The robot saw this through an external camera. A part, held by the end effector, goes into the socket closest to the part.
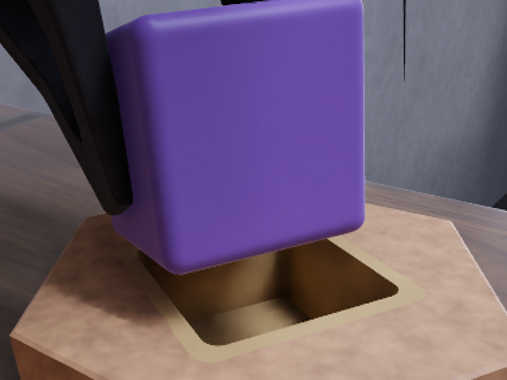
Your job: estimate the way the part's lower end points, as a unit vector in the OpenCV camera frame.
[0.13, 0.92, 0.38]
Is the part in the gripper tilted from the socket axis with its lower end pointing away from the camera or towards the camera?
Towards
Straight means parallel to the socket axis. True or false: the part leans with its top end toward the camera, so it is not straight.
False
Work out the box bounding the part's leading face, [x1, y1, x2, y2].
[114, 201, 369, 281]
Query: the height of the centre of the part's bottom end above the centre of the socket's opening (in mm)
8 mm
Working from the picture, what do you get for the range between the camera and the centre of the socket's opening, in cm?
12.8 cm
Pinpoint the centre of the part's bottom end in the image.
(228, 233)
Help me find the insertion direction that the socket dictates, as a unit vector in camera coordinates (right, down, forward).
[0.06, 0.83, 0.55]
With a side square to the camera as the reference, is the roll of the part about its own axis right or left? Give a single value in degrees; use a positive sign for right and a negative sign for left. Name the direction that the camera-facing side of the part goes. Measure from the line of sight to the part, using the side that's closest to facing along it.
24
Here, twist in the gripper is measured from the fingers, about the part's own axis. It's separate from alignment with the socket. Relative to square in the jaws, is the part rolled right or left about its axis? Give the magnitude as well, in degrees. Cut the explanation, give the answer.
Right, 1°
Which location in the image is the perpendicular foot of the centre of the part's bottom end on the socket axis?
(258, 236)
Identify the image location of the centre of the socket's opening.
(257, 269)
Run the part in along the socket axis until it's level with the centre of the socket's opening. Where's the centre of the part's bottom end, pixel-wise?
(228, 267)
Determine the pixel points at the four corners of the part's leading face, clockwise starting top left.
(114, 235), (266, 201), (369, 232), (172, 281)
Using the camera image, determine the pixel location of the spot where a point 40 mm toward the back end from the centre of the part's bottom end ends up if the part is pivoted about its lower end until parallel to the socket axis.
(228, 27)
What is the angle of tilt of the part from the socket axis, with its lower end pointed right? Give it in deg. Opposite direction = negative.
6
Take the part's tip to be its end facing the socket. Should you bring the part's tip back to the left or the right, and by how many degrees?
The left, 6°
